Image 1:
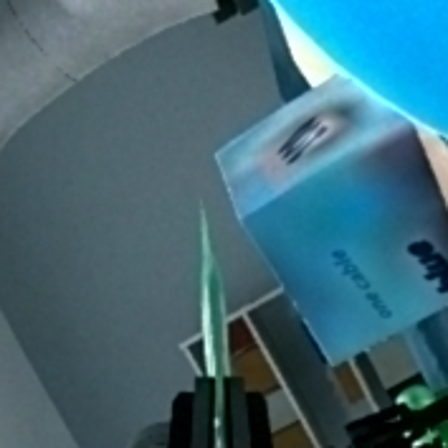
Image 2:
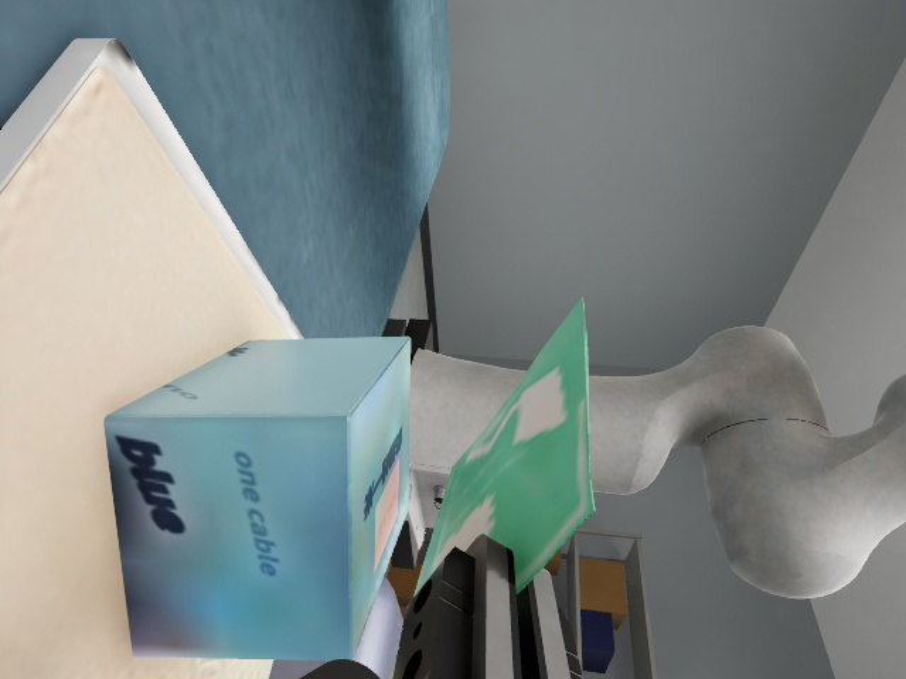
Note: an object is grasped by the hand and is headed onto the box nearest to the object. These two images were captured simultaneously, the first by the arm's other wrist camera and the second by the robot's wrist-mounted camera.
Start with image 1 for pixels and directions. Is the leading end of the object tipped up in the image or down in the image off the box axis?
down
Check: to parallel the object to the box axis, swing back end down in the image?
yes
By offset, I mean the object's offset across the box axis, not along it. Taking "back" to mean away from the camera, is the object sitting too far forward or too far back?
too far forward
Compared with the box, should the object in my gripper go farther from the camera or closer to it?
It should go farther from the camera.
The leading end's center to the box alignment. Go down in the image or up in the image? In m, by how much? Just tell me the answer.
up, 0.0162 m
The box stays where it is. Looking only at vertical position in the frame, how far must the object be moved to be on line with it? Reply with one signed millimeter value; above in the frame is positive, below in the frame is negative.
+16.2 mm
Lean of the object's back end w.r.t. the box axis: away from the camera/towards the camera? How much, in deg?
towards, 13°
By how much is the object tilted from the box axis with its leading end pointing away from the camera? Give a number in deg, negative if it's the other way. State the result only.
13
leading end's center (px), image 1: (226, 327)
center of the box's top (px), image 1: (271, 254)
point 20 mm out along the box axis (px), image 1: (228, 279)
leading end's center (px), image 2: (476, 470)
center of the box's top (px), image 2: (386, 474)
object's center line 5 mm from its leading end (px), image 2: (491, 479)
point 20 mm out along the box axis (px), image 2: (448, 480)
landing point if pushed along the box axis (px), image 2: (376, 461)
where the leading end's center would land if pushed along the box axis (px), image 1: (291, 291)
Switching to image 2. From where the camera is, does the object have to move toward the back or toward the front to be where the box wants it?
back
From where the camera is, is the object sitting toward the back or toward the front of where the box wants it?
front
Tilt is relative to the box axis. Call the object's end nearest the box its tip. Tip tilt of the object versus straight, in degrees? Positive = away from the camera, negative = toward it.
-16°
